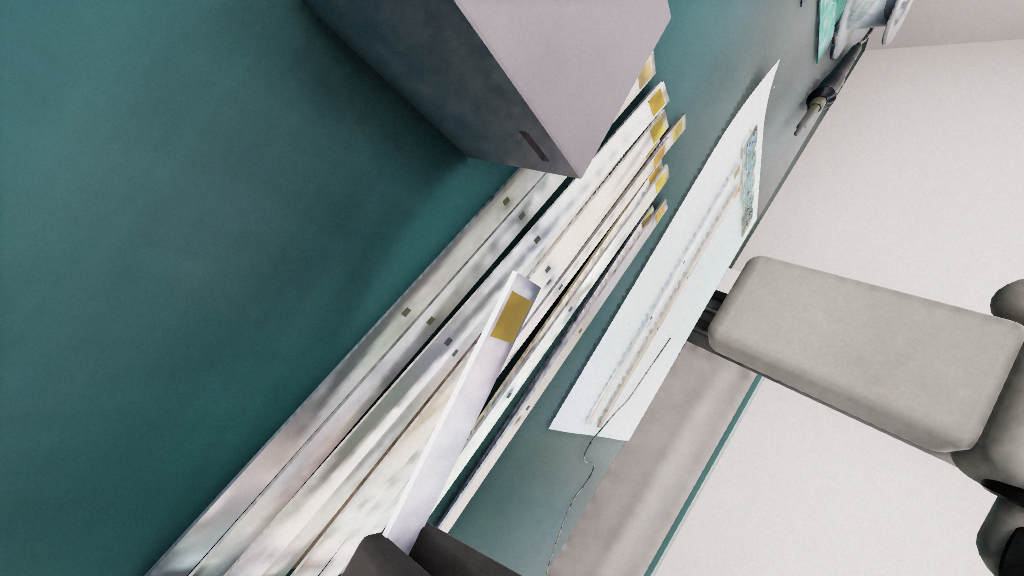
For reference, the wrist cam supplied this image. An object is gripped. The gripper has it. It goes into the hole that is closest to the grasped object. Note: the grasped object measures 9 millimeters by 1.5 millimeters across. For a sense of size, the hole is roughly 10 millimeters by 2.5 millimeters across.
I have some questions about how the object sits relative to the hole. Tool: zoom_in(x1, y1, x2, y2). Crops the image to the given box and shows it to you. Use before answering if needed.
zoom_in(340, 50, 770, 480)
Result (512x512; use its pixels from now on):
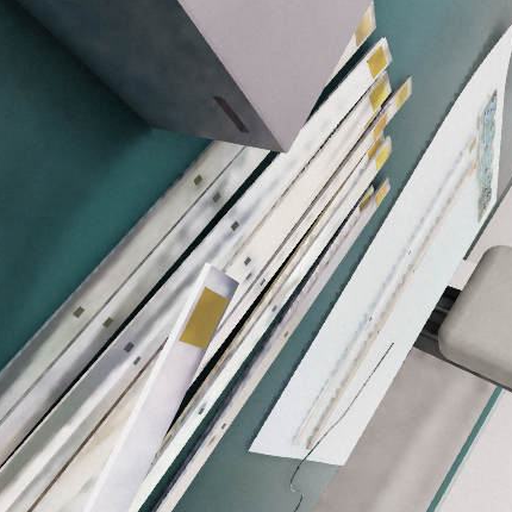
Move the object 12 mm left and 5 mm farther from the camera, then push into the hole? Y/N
No. Tilt the object's back end 3° left and 2° farther from the camera, pivoting on its leading end. Then make that move, and slide it straight in.
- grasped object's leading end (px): (223, 273)
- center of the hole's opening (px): (232, 115)
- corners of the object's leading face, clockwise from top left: (205, 262), (211, 264), (239, 282), (234, 280)
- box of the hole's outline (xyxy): [212, 96, 251, 133]
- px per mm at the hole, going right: 5.7
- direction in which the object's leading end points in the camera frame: [0.44, -0.90, 0.04]
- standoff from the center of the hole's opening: 25 mm
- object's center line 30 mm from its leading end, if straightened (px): (136, 430)
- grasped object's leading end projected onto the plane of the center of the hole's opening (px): (297, 140)
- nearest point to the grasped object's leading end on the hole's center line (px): (162, 240)
